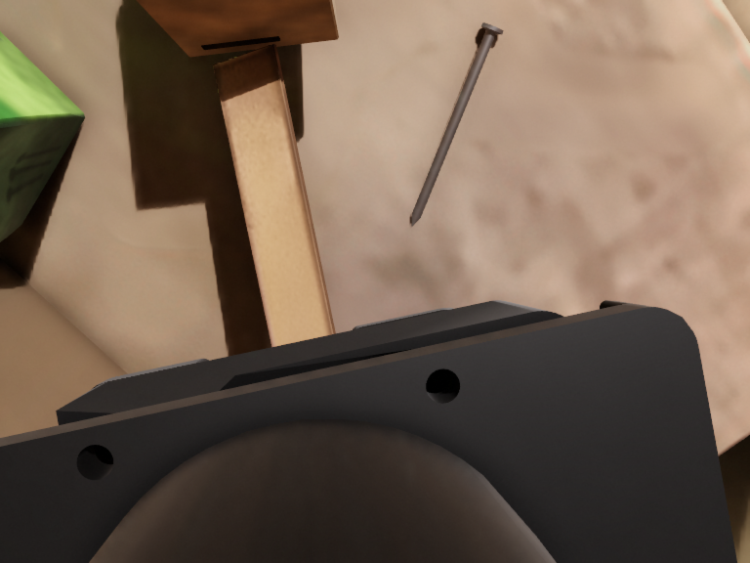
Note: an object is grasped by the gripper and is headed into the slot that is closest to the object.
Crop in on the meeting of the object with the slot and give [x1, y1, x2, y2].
[70, 0, 410, 340]
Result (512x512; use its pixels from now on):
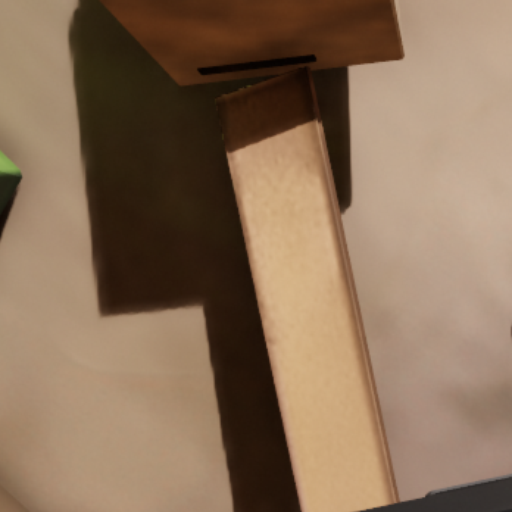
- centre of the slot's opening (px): [257, 65]
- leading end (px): [261, 82]
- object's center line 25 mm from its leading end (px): [291, 225]
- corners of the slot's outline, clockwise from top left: [195, 68], [314, 54], [317, 61], [201, 75]
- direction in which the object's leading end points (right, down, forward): [-0.20, -0.98, -0.02]
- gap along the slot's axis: 0.31 cm
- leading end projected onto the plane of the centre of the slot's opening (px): [259, 65]
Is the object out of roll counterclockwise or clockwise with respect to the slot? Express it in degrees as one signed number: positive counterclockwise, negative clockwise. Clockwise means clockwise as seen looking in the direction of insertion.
20
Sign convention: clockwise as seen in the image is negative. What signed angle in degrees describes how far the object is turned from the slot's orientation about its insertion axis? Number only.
20
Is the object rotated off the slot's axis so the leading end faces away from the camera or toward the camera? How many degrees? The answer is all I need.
away, 1°
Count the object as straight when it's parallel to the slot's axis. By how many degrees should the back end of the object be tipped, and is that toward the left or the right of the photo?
5°, toward the left.
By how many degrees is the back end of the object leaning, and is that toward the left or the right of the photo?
5°, toward the right.
